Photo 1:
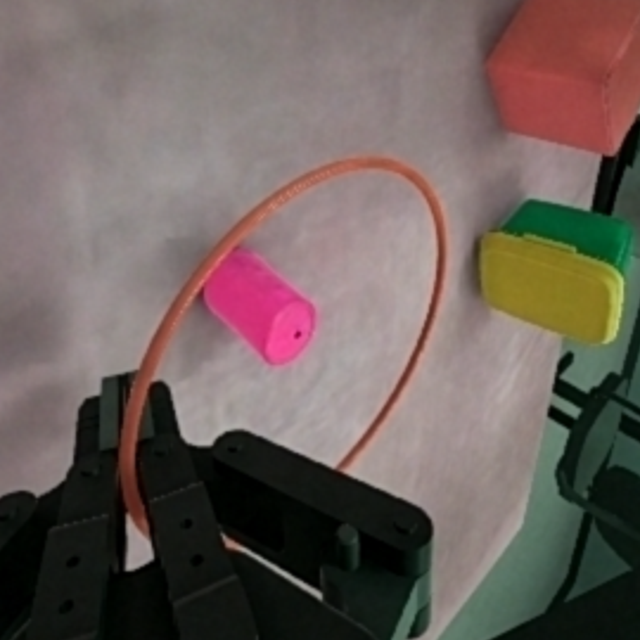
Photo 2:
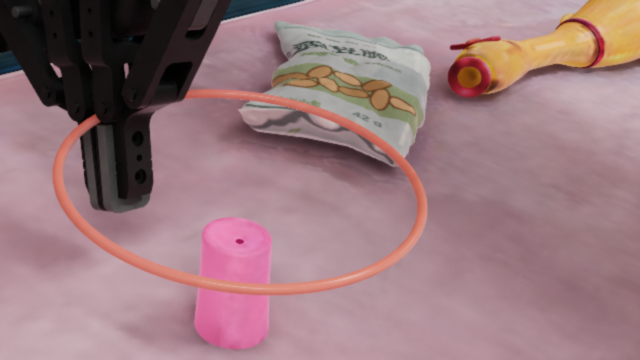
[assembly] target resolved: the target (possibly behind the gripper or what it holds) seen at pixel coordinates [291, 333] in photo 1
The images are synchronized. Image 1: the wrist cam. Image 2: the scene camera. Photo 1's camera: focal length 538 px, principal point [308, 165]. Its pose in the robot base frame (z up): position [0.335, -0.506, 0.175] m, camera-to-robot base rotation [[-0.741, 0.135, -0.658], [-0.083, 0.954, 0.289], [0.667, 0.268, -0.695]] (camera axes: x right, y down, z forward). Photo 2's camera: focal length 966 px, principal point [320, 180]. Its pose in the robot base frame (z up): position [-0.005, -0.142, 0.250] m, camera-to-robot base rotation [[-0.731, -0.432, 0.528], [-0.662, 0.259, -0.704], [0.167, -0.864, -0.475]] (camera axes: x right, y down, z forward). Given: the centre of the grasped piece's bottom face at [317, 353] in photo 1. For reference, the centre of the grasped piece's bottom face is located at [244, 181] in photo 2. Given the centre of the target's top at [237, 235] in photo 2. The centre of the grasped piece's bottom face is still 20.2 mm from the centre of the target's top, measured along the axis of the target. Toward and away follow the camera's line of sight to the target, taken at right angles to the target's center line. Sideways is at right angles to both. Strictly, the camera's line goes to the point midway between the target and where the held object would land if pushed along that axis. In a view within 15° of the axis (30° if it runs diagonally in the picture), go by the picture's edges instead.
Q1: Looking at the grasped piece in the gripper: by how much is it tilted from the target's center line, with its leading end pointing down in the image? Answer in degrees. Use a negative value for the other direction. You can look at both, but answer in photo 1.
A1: -1

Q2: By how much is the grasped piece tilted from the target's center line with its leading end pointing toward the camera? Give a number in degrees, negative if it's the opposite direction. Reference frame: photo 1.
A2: 2

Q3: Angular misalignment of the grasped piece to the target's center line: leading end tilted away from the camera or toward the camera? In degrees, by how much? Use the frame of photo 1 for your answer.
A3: Toward, 2°

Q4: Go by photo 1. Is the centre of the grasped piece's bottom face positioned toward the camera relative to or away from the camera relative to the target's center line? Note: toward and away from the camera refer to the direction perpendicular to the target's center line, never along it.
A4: Toward

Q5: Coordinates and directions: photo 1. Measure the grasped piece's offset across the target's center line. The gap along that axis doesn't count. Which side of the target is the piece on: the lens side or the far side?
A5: the lens side
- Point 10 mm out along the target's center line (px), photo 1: [308, 346]
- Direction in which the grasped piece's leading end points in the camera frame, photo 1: [-0.68, -0.31, 0.67]
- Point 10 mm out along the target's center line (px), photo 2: [240, 213]
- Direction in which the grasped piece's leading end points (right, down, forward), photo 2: [-0.15, 0.84, 0.51]
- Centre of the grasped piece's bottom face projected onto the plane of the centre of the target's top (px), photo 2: [237, 224]
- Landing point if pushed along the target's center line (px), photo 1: [280, 326]
